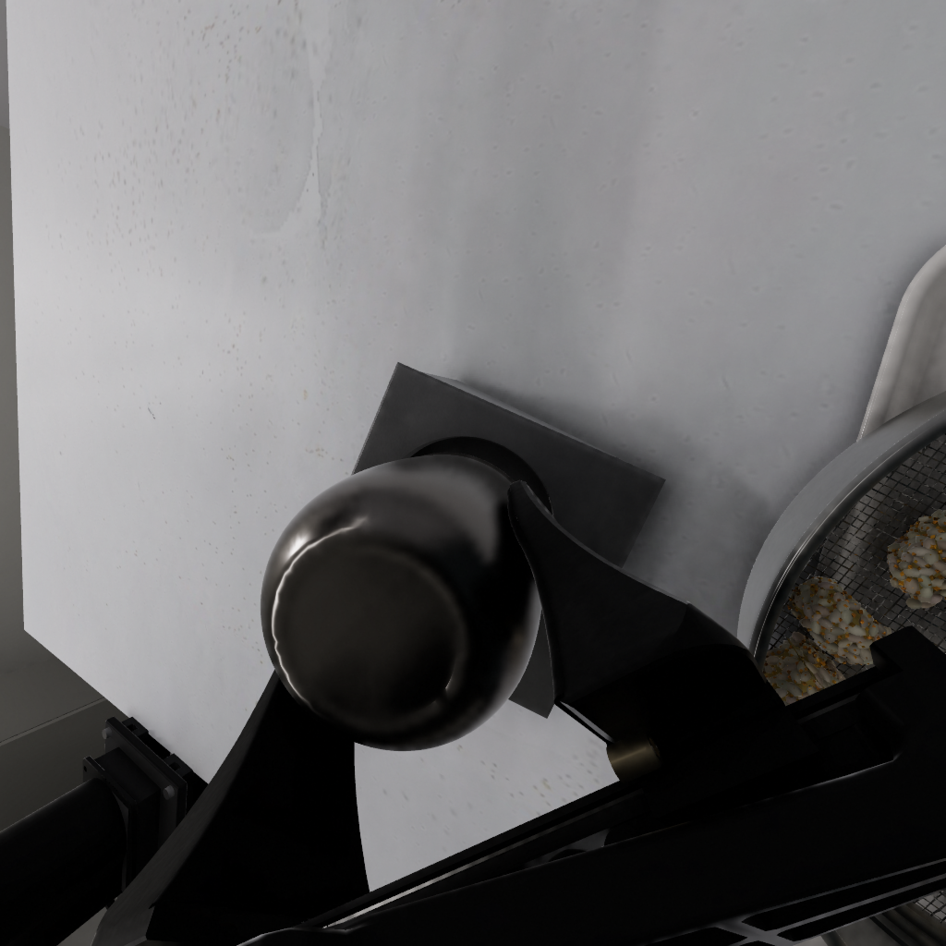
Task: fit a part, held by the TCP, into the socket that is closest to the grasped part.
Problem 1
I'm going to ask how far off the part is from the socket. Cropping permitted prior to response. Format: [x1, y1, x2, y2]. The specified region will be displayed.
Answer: [300, 340, 710, 750]
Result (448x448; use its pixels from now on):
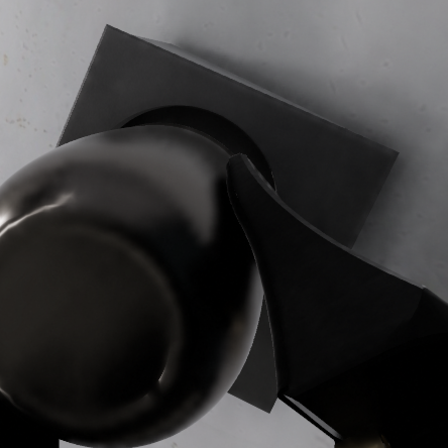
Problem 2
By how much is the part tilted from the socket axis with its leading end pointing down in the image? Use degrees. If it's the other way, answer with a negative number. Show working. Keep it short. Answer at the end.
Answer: Leading end at (163, 220)
50 mm back along its center line: (115, 280)
If it were straight, that would be at (129, 264)
The difference has a component of 17.4 px down in the image
At about 3.9 px/mm, that's 17.4 / 3.9 = 4.5 mm
Its back end leans asin(4.5 / 50) = 5° that way, so its leading end points up in the image
Answer: -5
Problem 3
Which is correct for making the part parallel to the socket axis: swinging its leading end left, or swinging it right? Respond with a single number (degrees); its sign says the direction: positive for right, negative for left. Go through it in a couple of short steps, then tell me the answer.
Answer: Leading end at (163, 220)
50 mm back along its center line: (115, 280)
If it were straight, that would be at (129, 264)
The difference has a component of 14.5 px left
At about 3.89 px/mm, that's 14.5 / 3.89 = 3.7 mm
Its back end leans asin(3.7 / 50) = 4° that way, so its leading end points right
Answer: -4
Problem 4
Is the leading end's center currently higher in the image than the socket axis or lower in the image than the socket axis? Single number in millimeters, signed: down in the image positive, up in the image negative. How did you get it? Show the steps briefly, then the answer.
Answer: Leading end at (163, 220), socket at (175, 206)
Gap along the axis ≈ 6.1 mm
Pushed straight in, it lands at (166, 216)
Its miss has a component of 10.9 px down in the image
Scale that way ≈ 2.7 px/mm
Offset = 10.9 / 2.7 = 4.0 mm
Answer: 4.0
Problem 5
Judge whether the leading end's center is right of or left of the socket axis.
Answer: Left
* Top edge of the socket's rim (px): (175, 105)
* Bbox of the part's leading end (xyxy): [71, 122, 263, 312]
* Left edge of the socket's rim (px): (78, 204)
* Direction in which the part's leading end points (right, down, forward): [0.19, -0.15, 0.97]
